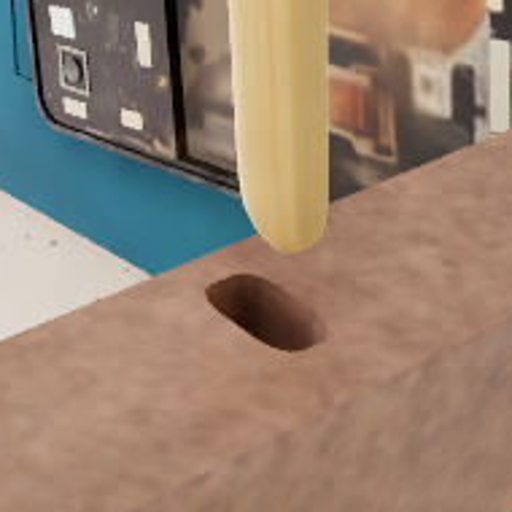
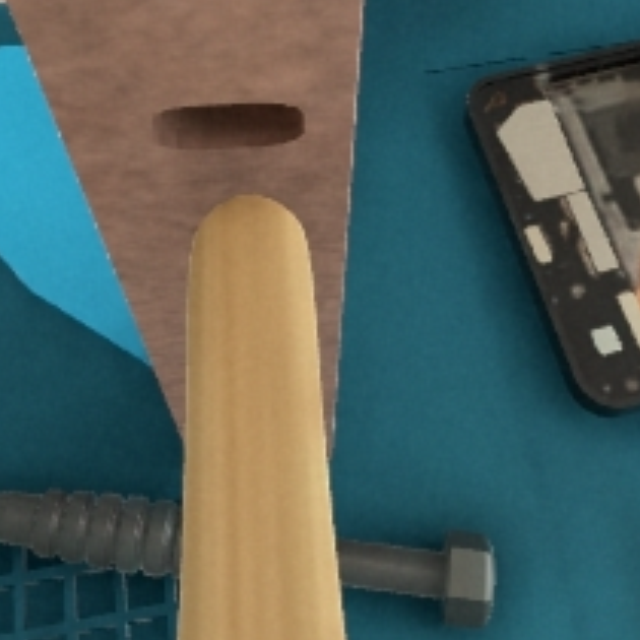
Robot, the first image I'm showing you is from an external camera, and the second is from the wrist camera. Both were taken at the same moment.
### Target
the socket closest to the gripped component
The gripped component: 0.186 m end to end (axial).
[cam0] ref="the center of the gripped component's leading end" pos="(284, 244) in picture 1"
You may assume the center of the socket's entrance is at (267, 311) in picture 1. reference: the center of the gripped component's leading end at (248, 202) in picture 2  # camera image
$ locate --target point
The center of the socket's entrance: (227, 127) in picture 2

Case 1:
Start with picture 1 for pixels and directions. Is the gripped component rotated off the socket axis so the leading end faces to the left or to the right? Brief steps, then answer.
Leading end at (284, 244)
20 mm back along its center line: (278, 68)
If it were straight, that would be at (302, 60)
The difference has a component of 22.8 px to the left
At about 11.07 px/mm, that's 22.8 / 11.07 = 2.1 mm
Its tail end leans asin(2.1 / 20) = 6° that way, so its leading end points to the right
Answer: Right
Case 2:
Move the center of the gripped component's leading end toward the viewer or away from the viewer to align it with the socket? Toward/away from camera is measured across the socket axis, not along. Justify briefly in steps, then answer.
Picture 1: leading end at (284, 244), socket at (267, 311)
Picture 2: leading end at (248, 202), socket at (227, 127)
Let g be the gap along the axis, d the offset away from picture 1's camera, and s the offset to the right in picture 1
s ≈ 1.0 mm
In picture 1 it looks 6.6 mm out along the axis: 0.82 g + 0.57 d = 6.6
In picture 2 it looks 1.7 mm across the axis (right is positive): 0.74 d - 0.67 s = 1.7
Solving: g = 5.8 mm, d = 3.2 mm
Answer: Toward
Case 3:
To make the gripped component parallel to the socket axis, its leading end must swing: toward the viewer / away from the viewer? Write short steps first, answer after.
If it were straight, the gripped component would be seen about 58° from end-on
It's seen about 52° from end-on
Its tail end leans 58 - 52 = 6° toward the viewer, so its leading end points away from the viewer
Answer: Toward
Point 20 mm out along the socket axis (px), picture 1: (284, 131)
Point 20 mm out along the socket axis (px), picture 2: (230, 356)
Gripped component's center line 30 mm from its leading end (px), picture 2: (259, 580)
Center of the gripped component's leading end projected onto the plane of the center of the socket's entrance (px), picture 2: (246, 143)
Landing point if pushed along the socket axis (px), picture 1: (279, 293)
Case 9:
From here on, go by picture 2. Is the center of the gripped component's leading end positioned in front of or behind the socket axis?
Behind
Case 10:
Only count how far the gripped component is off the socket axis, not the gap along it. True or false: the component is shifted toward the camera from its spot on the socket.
False
